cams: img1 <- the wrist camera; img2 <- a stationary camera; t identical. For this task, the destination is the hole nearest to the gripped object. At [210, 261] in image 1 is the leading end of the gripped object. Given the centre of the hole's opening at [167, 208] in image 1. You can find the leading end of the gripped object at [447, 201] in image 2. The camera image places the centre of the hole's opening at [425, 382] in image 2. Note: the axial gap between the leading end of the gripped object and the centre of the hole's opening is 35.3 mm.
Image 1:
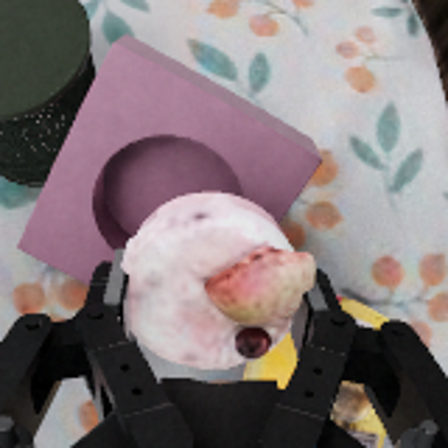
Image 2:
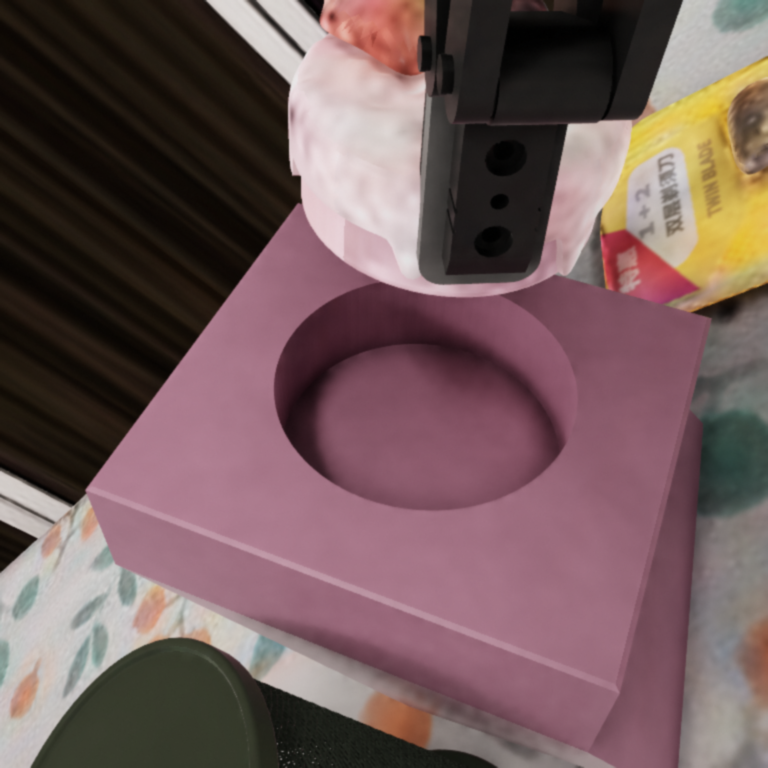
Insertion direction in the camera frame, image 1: [0.06, -0.43, 0.90]
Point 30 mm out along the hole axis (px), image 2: [433, 286]
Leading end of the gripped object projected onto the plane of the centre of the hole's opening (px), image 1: [211, 221]

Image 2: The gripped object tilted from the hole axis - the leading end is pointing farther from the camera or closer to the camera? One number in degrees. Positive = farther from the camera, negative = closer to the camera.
-1

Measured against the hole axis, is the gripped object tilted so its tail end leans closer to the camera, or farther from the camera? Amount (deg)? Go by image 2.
1 degree farther
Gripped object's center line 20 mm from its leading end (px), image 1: [209, 291]

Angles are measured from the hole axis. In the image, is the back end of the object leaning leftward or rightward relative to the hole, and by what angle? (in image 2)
Rightward, 2°

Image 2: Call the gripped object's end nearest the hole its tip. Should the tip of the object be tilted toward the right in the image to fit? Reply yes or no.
yes
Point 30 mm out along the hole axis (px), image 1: [160, 240]
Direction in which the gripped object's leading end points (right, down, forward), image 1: [0.05, -0.47, 0.88]

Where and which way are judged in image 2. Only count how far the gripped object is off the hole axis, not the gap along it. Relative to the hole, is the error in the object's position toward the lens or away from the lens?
Away from the lens

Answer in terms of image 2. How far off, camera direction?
20.7 mm too far from the camera.
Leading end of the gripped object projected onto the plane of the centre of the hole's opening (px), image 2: [436, 317]
